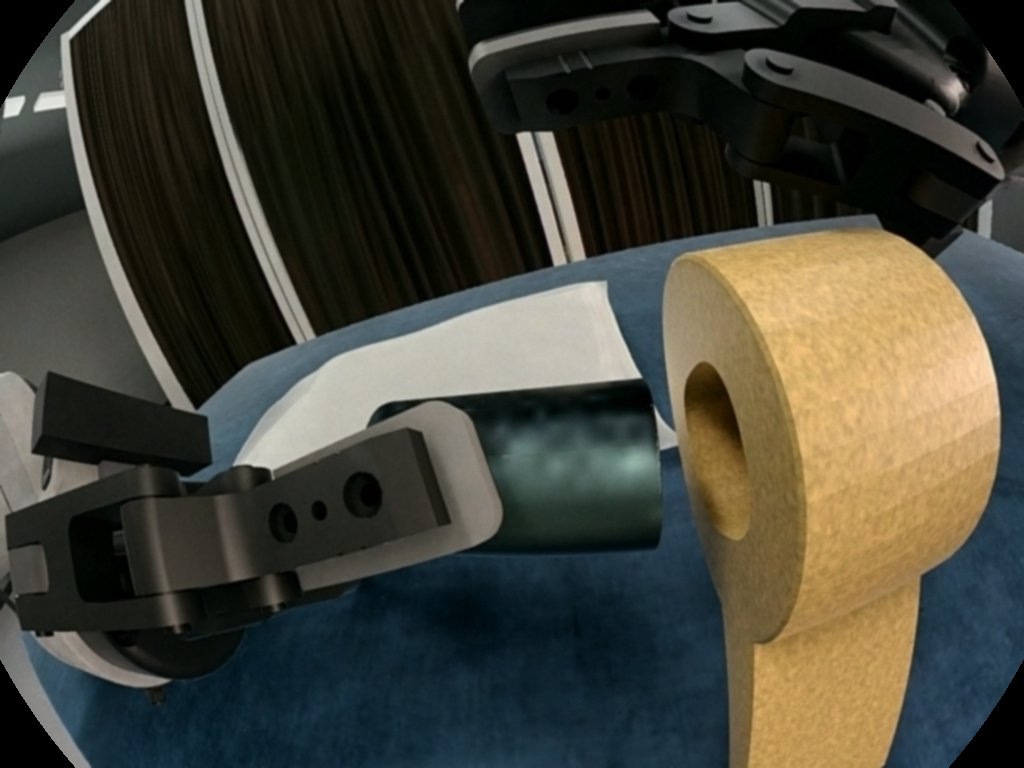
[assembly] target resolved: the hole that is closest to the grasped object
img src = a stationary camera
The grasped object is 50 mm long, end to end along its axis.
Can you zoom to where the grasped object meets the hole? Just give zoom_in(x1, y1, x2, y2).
zoom_in(460, 210, 870, 620)
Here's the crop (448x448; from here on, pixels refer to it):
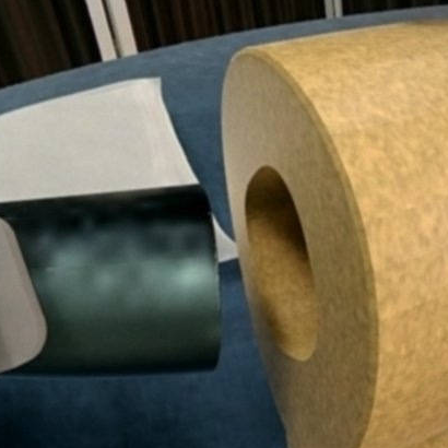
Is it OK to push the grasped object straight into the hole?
Not yet. Tilt the grasped object's rear end 7° down in the image, pivoting on its leading end. Then push it straight in.
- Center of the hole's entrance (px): (275, 264)
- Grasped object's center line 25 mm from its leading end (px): (63, 288)
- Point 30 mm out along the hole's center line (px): (112, 299)
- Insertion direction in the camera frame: [0.96, -0.21, -0.20]
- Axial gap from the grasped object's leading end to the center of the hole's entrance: 13.3 mm
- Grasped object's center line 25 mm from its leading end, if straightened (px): (66, 304)
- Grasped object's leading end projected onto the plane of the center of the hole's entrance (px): (274, 261)
